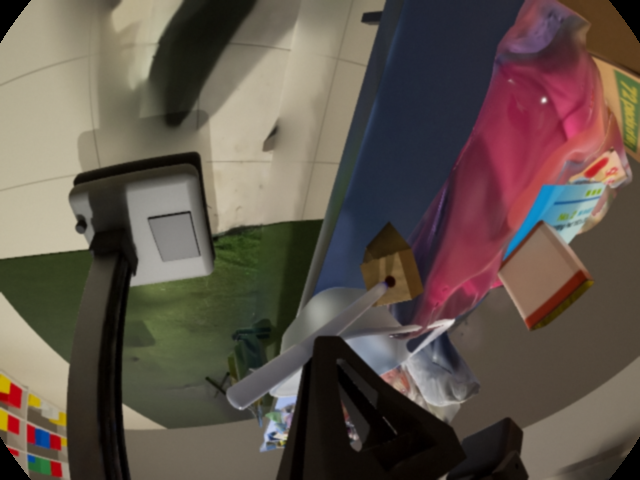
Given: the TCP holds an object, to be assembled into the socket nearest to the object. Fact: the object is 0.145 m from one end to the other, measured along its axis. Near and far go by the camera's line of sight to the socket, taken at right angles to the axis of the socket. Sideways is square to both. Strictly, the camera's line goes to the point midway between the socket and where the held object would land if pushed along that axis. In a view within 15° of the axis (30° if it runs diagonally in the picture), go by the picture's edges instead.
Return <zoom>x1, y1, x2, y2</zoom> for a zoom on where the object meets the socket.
<zoom>330, 240, 430, 340</zoom>
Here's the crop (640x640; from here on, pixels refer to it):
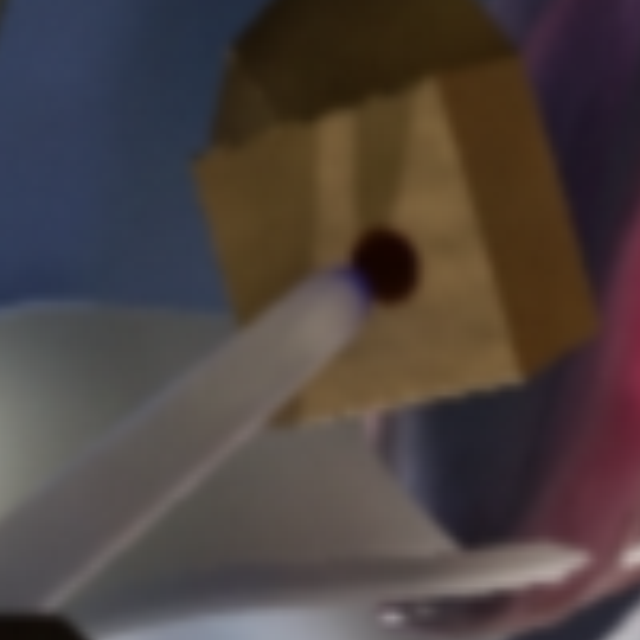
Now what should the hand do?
Swing the object's back end 9° toward the top of the picture and 5° further from the camera, pivoting on its leading end. Move the object 1.1 mm toward the top of the picture and 4.8 mm nearer to the camera. Then push it straight in.
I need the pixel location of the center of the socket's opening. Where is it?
(385, 266)
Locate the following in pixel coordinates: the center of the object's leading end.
(348, 291)
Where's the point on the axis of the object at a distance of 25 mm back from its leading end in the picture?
(263, 365)
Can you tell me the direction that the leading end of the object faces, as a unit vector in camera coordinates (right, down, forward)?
[0.58, -0.18, 0.79]
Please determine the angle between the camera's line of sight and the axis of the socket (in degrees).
31°
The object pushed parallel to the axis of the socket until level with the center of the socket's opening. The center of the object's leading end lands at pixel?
(357, 287)
